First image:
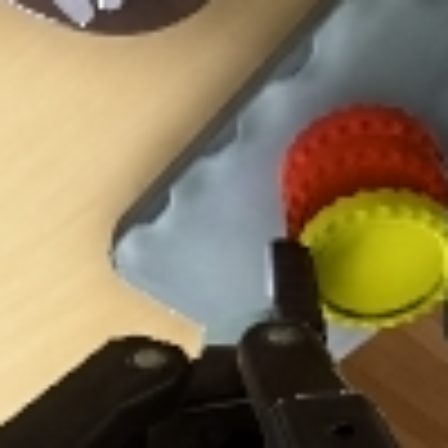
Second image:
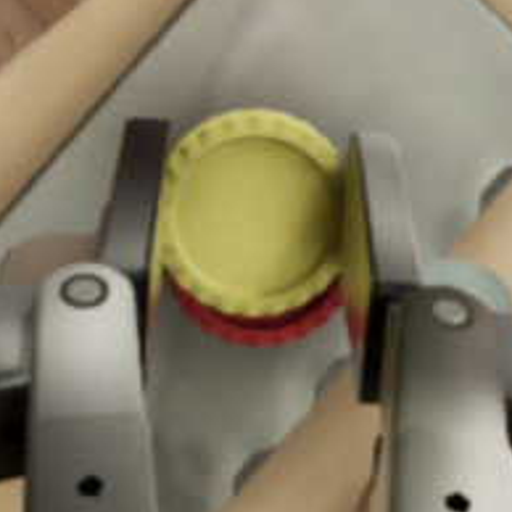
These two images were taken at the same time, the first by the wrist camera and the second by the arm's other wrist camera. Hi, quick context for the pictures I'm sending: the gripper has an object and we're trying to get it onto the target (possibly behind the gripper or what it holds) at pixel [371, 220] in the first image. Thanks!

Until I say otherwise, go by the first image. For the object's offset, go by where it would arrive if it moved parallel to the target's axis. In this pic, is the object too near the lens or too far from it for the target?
Too far

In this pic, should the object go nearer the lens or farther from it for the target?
Nearer

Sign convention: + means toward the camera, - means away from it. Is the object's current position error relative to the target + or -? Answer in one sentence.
The error is -.
